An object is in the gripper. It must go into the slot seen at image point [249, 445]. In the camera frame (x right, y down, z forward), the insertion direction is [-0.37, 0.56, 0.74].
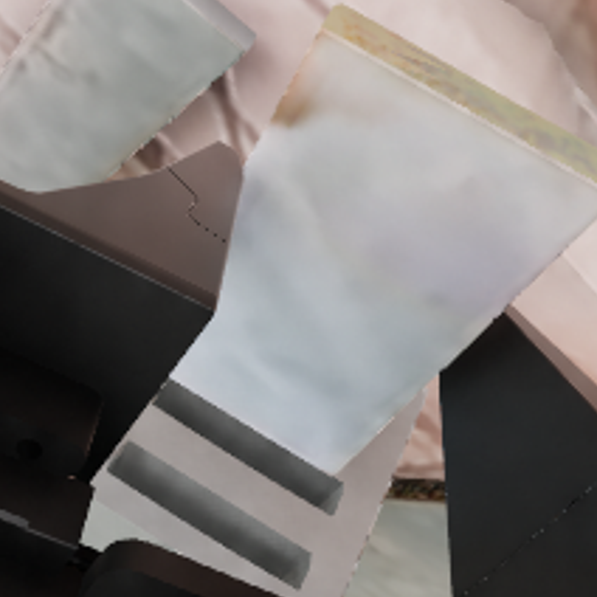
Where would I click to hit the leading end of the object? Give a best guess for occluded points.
(242, 405)
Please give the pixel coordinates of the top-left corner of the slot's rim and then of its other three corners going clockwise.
(168, 373), (347, 485), (332, 518), (148, 403)
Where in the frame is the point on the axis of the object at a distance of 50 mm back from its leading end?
(333, 284)
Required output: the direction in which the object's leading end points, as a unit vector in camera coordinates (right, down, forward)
[-0.35, 0.54, 0.77]
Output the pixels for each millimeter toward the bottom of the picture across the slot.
4.3
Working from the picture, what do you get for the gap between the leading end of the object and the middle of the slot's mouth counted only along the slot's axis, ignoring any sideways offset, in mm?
20 mm
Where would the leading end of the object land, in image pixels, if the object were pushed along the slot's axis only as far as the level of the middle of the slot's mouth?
(213, 443)
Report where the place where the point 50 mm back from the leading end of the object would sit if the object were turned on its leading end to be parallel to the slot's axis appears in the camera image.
(339, 278)
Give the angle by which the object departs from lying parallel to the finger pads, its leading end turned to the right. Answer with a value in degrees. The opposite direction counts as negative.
9
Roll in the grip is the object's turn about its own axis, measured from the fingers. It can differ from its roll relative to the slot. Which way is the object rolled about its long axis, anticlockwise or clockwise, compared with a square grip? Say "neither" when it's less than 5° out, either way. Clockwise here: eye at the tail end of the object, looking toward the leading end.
clockwise
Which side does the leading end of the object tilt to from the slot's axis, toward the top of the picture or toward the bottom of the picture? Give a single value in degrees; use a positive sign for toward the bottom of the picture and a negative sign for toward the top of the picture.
-2
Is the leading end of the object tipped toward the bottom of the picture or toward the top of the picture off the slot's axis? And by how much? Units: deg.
up, 2°
